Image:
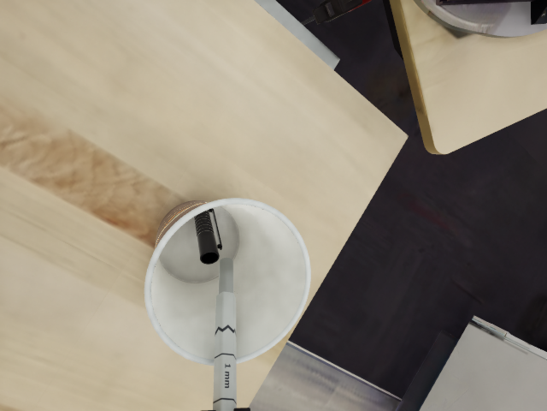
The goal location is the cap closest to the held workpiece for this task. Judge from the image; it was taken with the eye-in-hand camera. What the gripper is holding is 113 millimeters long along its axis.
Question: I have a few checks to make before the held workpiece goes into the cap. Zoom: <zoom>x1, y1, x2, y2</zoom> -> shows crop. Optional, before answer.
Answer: <zoom>180, 220, 280, 320</zoom>
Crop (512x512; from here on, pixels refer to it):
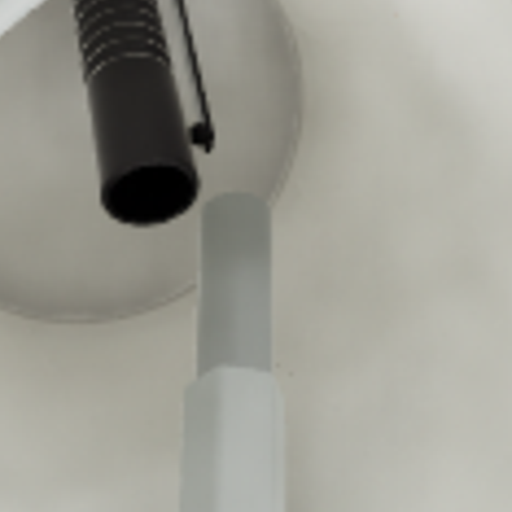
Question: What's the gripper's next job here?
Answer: Swing the held workpiece's back end 10° right, pivoting on its leading end. Shift the held workpiece 10 mm left and 1 mm toward the camera. Then slide it straight in.
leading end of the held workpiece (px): (236, 216)
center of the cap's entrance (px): (151, 193)
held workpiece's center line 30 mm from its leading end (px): (233, 419)
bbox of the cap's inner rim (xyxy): [109, 164, 192, 221]
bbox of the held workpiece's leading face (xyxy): [199, 191, 272, 240]
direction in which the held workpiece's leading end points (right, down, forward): [-0.08, -0.65, 0.76]
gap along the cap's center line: 6 mm
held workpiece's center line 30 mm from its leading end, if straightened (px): (281, 415)
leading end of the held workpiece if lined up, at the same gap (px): (158, 231)
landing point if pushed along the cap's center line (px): (227, 179)
